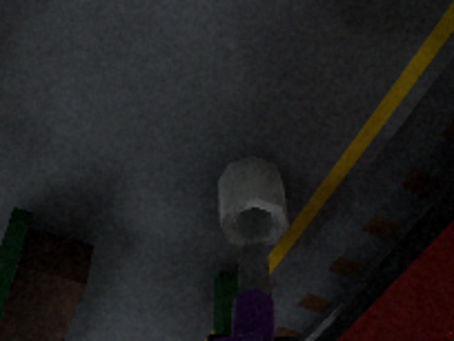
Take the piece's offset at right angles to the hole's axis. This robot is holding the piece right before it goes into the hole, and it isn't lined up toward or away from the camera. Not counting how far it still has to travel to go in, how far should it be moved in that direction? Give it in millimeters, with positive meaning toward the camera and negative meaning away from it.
+3.2 mm
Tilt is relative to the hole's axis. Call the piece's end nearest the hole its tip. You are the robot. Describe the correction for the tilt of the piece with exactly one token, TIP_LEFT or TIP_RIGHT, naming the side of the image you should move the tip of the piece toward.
TIP_LEFT
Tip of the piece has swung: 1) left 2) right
2
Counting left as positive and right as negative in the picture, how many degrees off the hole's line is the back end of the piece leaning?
4°
